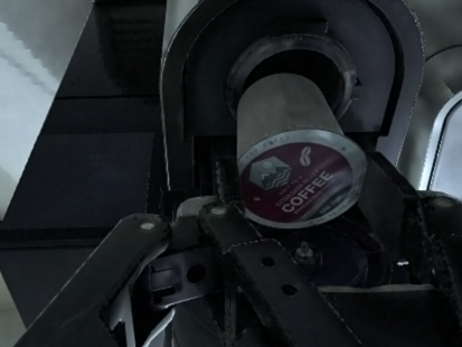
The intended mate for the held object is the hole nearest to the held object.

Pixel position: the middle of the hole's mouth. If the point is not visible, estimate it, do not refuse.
[292, 95]
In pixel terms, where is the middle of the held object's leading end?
[280, 108]
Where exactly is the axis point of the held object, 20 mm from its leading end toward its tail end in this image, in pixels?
[287, 138]
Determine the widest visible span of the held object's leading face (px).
87
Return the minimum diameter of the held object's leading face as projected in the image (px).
68
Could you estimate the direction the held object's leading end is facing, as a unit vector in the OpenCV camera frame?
[-0.02, -0.61, 0.79]
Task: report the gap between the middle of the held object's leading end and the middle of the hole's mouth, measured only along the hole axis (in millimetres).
7.6
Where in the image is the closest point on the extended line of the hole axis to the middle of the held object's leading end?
[295, 105]
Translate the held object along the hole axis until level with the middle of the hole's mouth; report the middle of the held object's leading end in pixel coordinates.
[277, 99]
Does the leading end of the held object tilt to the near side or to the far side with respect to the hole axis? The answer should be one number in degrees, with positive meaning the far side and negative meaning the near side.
-0.9
